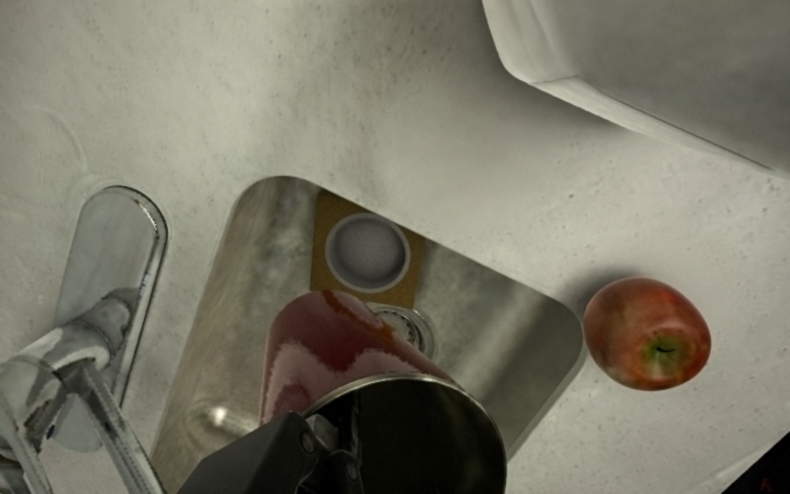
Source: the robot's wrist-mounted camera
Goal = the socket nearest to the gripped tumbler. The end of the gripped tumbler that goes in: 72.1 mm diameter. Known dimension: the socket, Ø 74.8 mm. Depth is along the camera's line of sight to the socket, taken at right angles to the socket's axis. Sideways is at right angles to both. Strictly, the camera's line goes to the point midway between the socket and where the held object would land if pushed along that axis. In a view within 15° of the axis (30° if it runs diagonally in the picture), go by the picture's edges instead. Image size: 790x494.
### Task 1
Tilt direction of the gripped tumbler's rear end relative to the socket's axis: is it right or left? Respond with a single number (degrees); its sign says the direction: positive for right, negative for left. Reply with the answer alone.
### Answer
17

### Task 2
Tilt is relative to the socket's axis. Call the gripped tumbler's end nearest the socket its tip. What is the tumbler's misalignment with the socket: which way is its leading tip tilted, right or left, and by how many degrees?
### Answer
Left, 17 degrees

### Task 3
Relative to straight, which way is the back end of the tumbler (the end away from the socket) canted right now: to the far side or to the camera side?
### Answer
Camera side

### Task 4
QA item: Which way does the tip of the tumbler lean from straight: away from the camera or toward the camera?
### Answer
The tip leans 20° away from the camera.

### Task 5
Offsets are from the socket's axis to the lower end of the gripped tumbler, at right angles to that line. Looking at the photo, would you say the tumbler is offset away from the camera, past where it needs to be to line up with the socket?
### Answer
No

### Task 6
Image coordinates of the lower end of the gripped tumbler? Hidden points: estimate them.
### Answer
(323, 343)

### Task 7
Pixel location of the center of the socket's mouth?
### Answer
(367, 254)

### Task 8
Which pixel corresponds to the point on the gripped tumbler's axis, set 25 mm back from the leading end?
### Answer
(330, 359)

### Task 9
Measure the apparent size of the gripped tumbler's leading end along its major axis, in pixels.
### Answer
115

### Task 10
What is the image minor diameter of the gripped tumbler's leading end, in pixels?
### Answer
103

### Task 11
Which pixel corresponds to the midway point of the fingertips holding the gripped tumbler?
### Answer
(375, 443)

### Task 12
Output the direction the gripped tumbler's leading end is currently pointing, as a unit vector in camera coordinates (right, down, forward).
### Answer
[-0.30, -0.16, 0.94]

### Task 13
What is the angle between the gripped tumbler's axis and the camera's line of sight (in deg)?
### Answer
23

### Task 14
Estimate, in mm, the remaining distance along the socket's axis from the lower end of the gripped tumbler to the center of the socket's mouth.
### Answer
170.1 mm

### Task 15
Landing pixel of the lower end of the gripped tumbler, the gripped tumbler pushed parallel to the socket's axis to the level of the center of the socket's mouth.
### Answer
(369, 245)
